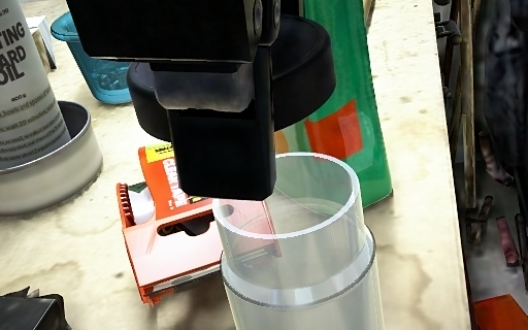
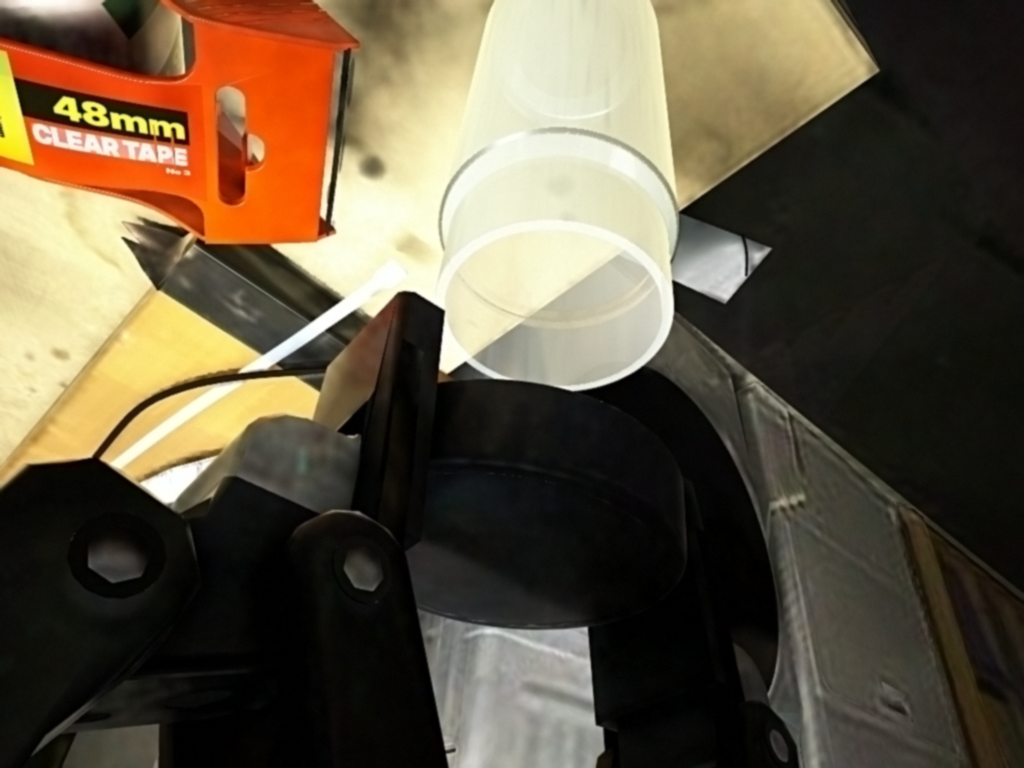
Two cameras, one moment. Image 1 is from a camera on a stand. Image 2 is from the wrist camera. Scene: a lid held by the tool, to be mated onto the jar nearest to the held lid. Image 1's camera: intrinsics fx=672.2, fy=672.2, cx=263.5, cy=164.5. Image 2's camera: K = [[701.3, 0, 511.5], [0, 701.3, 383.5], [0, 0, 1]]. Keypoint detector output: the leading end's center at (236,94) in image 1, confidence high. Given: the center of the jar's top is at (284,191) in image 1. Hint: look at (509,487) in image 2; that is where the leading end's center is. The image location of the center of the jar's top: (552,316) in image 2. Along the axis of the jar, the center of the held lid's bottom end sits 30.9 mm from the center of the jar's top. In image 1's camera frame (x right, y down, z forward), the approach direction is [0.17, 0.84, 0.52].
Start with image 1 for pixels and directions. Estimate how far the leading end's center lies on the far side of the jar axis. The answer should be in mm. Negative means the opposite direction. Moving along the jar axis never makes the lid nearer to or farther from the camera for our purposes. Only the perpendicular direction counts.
+2
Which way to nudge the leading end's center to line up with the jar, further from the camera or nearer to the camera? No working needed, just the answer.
nearer
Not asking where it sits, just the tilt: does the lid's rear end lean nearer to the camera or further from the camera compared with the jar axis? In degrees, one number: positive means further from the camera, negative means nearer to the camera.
+1.1
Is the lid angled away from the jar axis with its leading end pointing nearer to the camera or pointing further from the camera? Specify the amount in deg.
1.1° nearer
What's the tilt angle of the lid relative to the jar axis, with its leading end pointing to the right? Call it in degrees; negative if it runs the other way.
0.0
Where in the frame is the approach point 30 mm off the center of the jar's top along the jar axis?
(266,94)
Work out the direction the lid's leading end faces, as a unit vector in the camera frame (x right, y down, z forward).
[0.18, 0.84, 0.51]
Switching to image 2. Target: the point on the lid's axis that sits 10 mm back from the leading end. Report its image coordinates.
(502,548)
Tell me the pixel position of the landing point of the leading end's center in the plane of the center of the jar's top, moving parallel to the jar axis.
(524,338)
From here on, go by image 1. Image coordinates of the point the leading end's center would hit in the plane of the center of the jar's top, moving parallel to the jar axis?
(258,194)
